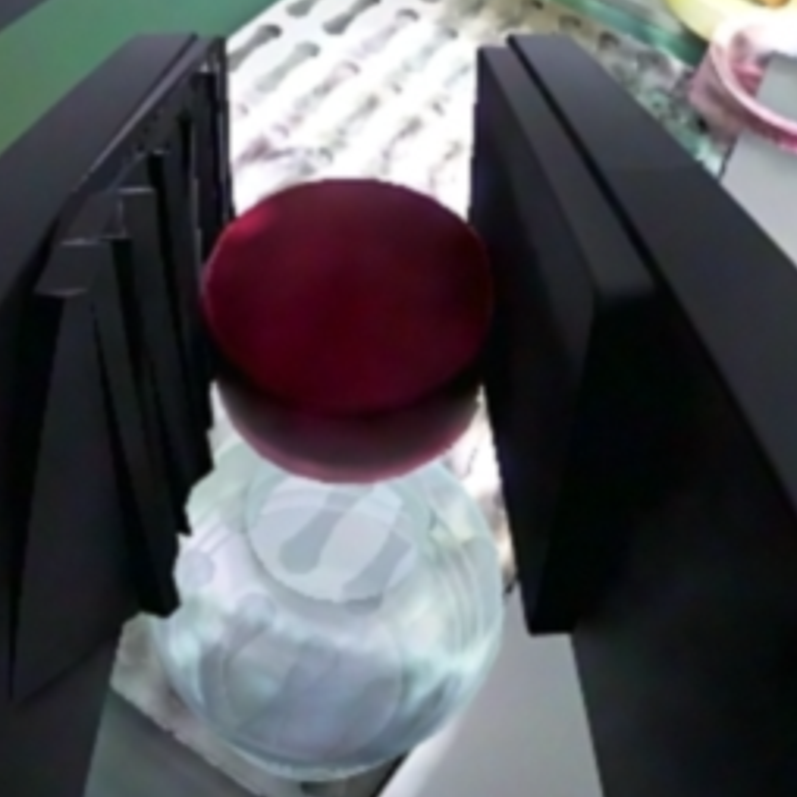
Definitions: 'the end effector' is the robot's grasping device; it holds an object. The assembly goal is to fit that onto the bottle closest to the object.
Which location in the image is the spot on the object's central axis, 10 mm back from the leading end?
(349, 307)

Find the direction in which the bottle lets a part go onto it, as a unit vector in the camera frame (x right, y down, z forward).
[-0.09, 0.65, 0.76]

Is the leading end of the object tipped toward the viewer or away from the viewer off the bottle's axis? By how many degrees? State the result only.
Toward, 1°

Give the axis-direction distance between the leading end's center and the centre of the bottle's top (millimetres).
25.8 mm

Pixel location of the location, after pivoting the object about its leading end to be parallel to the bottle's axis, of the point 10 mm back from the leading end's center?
(356, 310)

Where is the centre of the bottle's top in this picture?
(338, 513)

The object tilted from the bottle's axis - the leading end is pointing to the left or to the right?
Right

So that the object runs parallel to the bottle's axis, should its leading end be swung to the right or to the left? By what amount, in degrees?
Left, 4°

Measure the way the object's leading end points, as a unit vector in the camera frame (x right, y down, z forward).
[-0.02, 0.67, 0.74]

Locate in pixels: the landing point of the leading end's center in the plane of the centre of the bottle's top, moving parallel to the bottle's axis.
(336, 470)

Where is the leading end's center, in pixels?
(349, 367)

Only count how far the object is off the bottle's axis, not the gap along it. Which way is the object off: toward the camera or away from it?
Away from the camera, 5.5 mm.

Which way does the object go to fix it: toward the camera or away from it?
Toward the camera, 5.5 mm.
